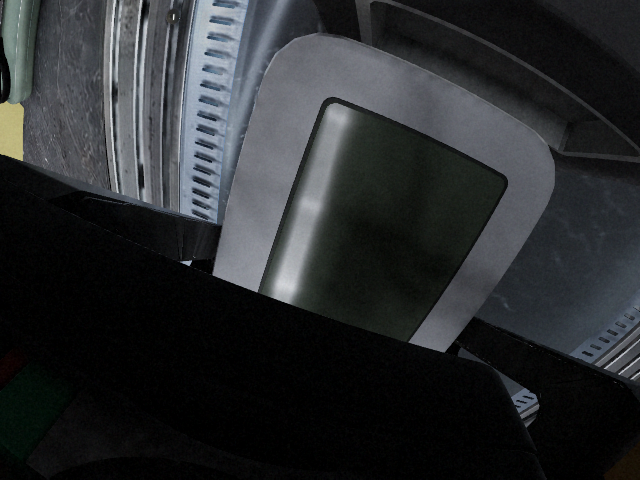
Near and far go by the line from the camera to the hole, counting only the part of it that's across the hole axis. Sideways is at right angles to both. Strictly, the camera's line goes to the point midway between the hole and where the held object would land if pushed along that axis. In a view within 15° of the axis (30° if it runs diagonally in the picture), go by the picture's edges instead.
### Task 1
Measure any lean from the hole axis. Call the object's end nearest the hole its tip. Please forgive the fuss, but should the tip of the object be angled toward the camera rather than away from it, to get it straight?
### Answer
No
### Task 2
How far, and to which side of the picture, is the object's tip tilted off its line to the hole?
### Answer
3° to the right
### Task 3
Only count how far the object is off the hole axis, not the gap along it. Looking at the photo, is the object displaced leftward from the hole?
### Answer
Yes
